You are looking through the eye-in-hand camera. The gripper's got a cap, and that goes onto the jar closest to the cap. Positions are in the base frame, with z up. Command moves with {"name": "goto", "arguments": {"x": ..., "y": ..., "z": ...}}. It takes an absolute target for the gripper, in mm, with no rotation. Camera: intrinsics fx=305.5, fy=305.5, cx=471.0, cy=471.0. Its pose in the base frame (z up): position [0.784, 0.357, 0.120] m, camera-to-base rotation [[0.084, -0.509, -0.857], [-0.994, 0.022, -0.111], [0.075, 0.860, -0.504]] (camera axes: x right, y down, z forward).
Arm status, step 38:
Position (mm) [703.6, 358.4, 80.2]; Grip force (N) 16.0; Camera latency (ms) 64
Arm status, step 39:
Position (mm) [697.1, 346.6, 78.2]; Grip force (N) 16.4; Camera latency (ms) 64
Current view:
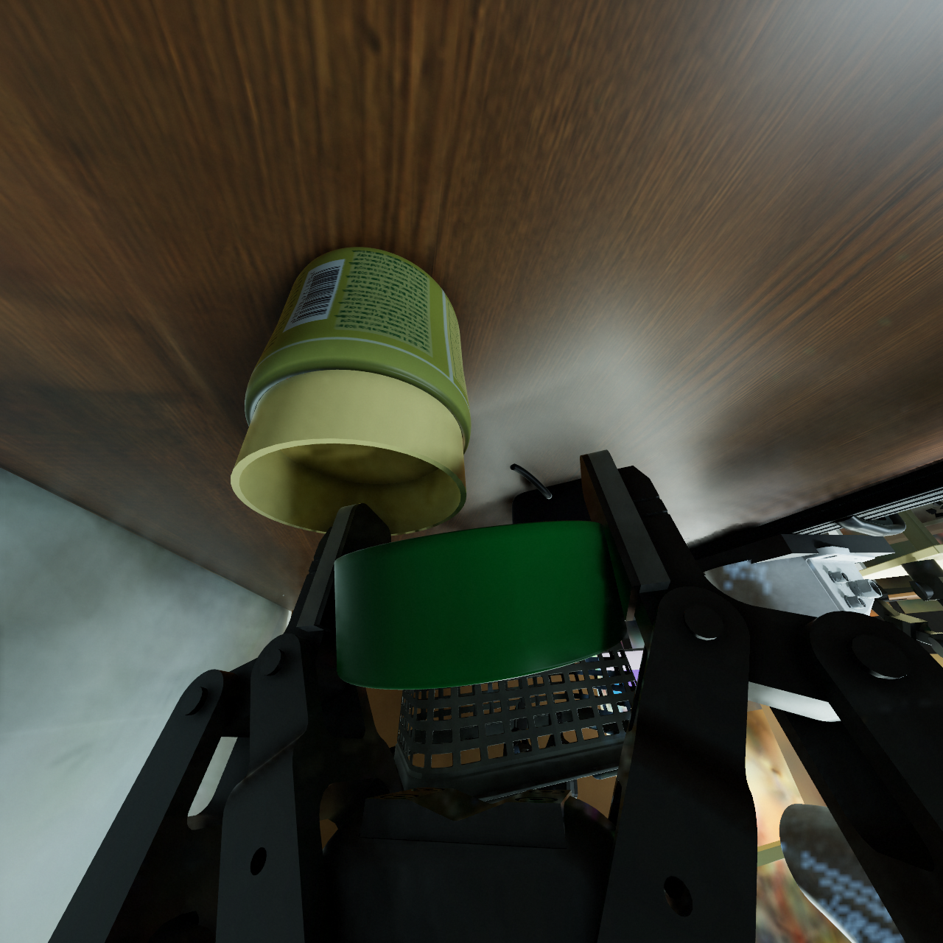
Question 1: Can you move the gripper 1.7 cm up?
{"name": "goto", "arguments": {"x": 697.1, "y": 346.6, "z": 95.2}}
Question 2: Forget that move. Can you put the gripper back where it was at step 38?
{"name": "goto", "arguments": {"x": 703.6, "y": 358.4, "z": 80.2}}
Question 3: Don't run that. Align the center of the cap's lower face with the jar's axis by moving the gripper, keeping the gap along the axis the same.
{"name": "goto", "arguments": {"x": 696.4, "y": 377.6, "z": 78.2}}
